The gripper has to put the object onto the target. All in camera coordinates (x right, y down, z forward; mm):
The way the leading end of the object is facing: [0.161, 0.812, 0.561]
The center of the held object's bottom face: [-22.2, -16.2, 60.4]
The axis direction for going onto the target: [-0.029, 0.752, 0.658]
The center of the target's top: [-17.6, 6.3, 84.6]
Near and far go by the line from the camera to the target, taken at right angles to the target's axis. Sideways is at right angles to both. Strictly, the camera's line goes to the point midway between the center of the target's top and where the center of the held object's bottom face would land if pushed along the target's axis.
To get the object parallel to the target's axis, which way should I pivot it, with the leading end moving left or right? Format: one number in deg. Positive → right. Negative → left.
-8
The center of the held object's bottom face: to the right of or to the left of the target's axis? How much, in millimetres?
6.3 mm left
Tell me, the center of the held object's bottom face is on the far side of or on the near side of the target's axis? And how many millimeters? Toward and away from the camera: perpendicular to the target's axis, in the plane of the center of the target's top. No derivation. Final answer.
1.6 mm to the near side
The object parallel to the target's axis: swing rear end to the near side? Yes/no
Yes
